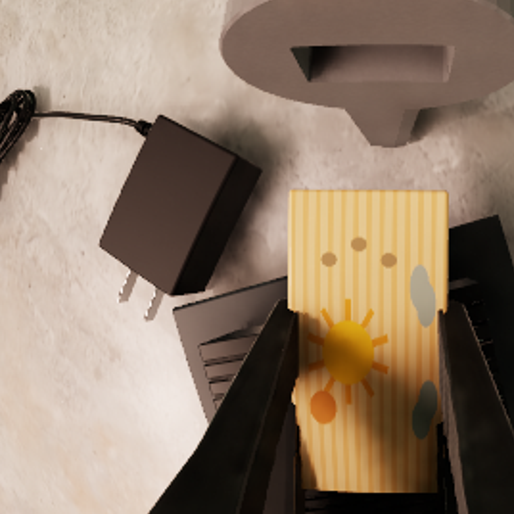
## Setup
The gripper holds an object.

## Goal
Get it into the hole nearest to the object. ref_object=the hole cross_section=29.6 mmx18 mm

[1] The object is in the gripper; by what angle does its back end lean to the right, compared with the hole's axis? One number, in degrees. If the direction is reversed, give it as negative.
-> 0
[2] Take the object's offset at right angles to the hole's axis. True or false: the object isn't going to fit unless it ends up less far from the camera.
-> True
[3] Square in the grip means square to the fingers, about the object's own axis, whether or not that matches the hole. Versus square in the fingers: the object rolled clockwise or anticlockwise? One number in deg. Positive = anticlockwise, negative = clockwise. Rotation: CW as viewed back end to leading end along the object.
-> 0
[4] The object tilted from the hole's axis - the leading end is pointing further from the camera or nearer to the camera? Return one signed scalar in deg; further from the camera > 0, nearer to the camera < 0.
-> -3
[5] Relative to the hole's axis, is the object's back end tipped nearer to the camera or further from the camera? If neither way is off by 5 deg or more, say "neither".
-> neither
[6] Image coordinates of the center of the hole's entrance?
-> (374, 64)
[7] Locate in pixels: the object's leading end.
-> (371, 193)
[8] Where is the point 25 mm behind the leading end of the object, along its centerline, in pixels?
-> (370, 322)
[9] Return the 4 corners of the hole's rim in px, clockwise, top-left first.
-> (289, 47), (456, 45), (447, 82), (308, 82)
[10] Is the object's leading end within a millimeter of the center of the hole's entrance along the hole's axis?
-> no
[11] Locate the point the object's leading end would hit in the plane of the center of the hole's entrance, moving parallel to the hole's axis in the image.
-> (373, 73)
